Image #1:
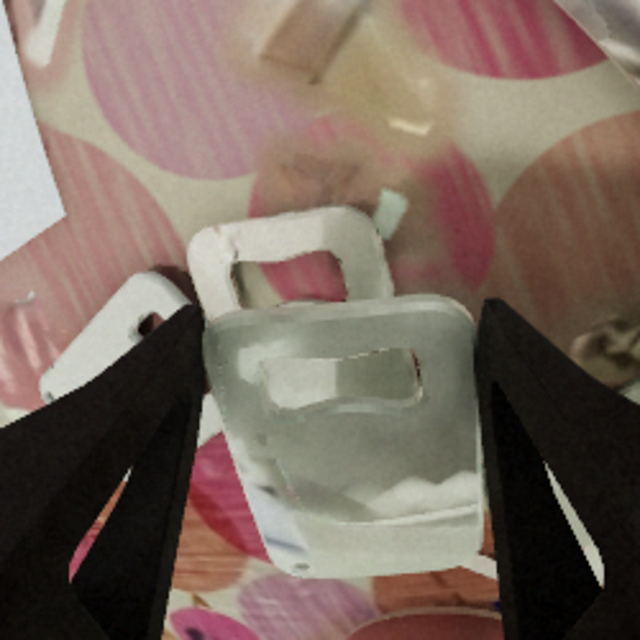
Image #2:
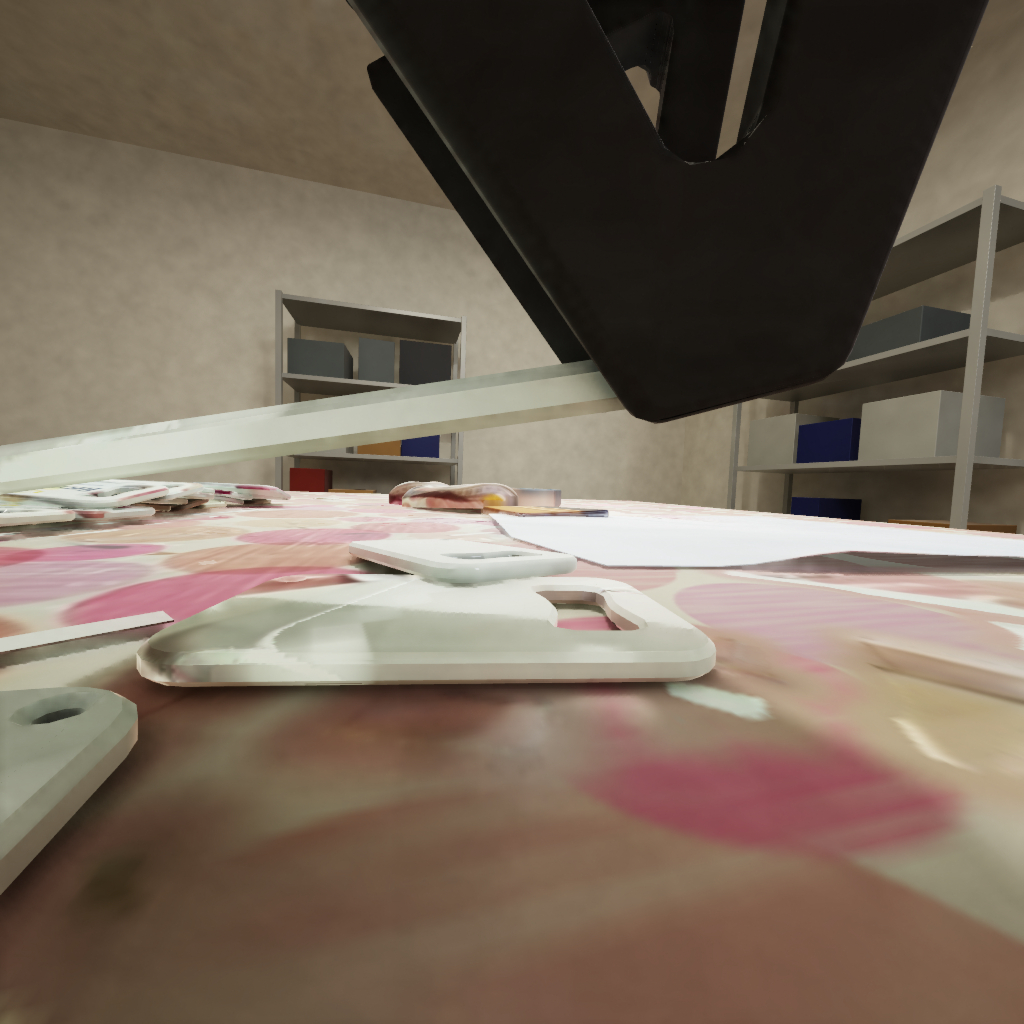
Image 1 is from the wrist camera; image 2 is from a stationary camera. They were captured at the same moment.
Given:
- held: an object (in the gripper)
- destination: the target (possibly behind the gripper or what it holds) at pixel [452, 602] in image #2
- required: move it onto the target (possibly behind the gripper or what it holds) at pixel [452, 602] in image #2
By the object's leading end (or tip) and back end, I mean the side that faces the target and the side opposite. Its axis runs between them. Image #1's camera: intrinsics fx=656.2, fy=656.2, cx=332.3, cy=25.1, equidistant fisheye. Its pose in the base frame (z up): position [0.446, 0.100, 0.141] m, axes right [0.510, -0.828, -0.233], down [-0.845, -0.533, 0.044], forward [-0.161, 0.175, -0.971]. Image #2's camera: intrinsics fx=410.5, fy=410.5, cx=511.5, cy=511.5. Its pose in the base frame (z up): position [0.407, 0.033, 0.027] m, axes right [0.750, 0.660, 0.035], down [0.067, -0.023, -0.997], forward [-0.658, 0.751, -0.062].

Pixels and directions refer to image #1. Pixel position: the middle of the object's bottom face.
[358, 459]

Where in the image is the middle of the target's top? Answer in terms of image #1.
[313, 374]

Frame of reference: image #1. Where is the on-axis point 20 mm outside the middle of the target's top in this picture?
[289, 419]

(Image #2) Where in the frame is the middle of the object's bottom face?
[415, 434]

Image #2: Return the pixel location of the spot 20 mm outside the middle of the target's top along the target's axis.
[455, 497]

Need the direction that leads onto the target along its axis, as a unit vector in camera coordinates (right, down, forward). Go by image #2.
[-0.03, 1.00, 0.06]

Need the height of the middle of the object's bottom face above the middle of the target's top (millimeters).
29.4 mm

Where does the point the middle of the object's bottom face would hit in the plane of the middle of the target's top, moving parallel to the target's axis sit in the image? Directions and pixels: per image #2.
[411, 633]

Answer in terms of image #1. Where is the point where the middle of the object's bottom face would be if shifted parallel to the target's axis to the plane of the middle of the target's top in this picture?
[383, 385]

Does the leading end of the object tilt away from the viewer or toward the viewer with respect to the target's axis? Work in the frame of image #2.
Away

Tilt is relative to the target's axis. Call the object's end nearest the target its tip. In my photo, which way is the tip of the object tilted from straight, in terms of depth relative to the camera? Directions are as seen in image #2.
Away from the camera

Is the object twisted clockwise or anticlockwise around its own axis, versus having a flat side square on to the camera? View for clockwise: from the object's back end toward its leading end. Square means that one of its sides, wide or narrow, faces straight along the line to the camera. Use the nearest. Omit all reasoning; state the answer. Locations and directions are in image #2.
Clockwise

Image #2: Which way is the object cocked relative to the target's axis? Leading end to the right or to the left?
Right

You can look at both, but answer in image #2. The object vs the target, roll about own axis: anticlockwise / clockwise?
Clockwise

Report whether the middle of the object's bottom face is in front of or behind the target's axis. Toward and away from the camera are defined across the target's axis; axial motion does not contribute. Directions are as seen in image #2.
In front

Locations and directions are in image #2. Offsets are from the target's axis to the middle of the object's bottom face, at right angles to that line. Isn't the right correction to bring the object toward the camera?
No

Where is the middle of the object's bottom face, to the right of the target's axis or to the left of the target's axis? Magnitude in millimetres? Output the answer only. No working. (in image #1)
Right, 16.8 mm

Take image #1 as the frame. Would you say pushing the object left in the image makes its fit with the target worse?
No
